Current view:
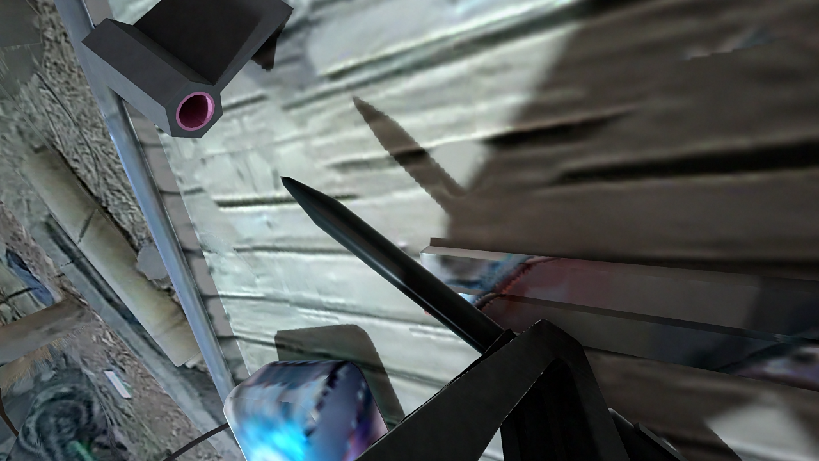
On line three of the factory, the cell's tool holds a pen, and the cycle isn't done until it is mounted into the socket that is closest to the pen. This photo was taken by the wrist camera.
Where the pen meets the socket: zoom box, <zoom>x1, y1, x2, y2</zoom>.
<zoom>150, 0, 450, 300</zoom>
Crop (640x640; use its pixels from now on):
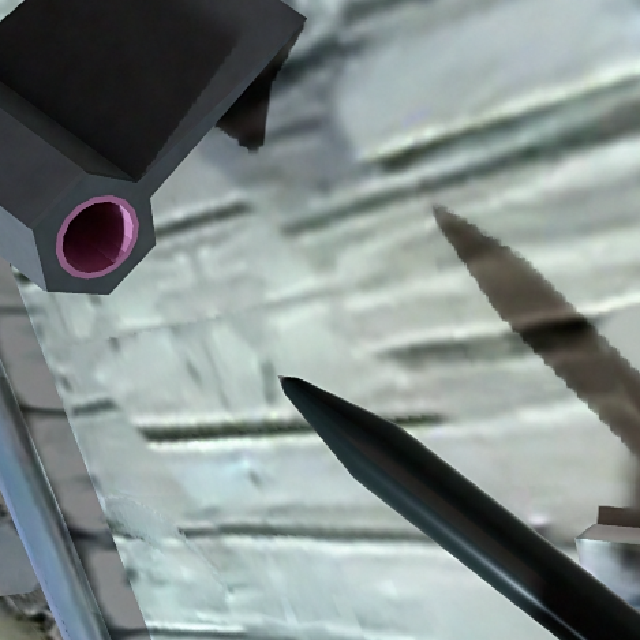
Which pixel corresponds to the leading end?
[277, 375]
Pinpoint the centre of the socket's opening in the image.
[98, 237]
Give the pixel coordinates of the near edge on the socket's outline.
[72, 218]
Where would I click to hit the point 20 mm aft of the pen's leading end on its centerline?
[419, 485]
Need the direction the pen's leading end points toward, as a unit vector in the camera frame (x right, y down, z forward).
[-0.79, -0.61, 0.08]
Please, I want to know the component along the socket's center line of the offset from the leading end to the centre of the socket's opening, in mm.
29.6
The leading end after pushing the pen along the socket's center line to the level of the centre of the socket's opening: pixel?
[101, 239]
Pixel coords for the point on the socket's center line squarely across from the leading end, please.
[275, 374]
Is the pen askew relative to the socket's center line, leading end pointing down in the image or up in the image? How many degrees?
0°
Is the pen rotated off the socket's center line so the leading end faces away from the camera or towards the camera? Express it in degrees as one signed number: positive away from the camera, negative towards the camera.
-10
